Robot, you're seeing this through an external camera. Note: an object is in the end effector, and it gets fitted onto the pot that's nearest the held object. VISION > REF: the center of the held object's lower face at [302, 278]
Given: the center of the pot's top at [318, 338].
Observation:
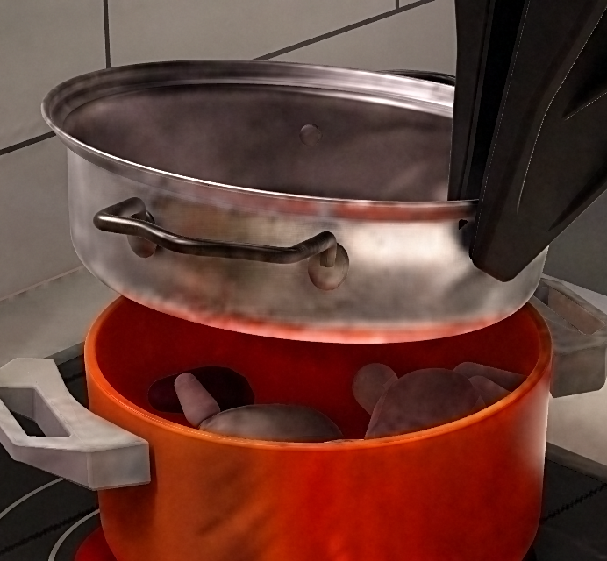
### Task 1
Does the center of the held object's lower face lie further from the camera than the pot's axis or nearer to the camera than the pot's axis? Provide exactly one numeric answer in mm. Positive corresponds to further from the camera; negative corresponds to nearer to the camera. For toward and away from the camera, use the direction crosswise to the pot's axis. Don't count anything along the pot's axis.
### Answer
+8.5
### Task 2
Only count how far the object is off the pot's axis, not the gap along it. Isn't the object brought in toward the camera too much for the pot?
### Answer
No
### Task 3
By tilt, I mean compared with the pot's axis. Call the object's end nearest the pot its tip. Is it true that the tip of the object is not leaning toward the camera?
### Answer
No
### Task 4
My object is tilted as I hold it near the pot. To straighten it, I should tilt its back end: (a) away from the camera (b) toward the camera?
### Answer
b
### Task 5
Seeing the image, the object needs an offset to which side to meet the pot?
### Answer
The right
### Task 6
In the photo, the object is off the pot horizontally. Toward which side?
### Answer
The left side
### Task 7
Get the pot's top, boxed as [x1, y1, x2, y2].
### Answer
[83, 245, 550, 446]
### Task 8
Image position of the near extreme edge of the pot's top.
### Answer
[321, 447]
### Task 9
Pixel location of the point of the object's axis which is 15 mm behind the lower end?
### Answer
[310, 198]
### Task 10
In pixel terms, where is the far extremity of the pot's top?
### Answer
[316, 244]
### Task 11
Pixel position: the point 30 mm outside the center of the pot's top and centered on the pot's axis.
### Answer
[316, 182]
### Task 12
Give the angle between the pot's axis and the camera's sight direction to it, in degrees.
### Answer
64
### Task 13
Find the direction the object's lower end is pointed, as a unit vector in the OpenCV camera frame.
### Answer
[-0.11, 0.95, 0.29]
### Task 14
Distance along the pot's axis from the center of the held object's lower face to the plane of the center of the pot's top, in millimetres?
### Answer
7.9 mm
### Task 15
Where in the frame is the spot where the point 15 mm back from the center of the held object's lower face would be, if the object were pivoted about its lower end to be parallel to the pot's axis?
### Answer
[301, 201]
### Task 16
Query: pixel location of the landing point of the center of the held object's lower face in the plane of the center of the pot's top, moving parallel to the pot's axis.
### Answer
[302, 318]
